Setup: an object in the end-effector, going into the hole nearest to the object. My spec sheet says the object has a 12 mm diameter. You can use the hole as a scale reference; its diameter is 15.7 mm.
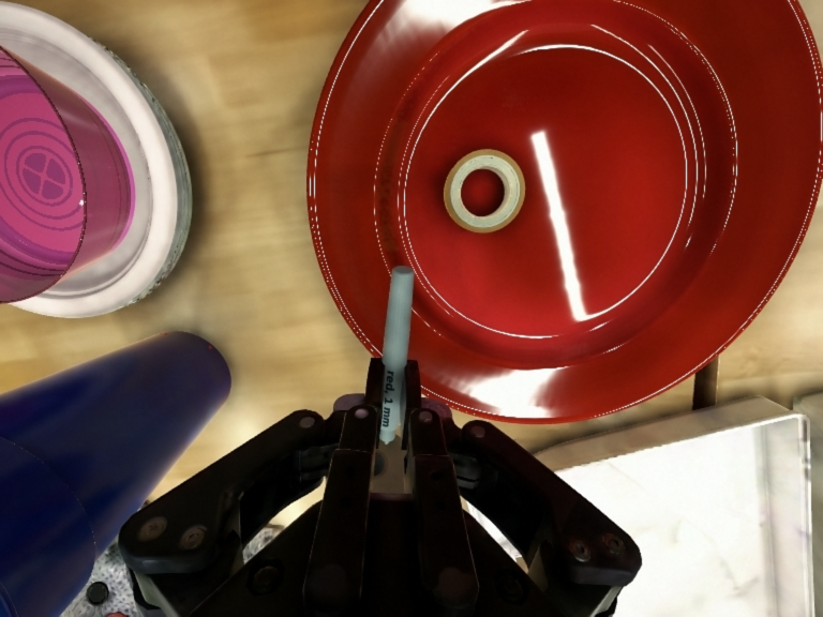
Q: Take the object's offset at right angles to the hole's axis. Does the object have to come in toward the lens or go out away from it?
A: in
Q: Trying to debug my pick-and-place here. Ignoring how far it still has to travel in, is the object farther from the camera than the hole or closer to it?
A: Farther
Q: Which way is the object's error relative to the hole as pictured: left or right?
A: Right
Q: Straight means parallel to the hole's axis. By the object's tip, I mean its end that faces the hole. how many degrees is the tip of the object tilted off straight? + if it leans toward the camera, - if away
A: +2°
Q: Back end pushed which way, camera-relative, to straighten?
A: Toward the camera.
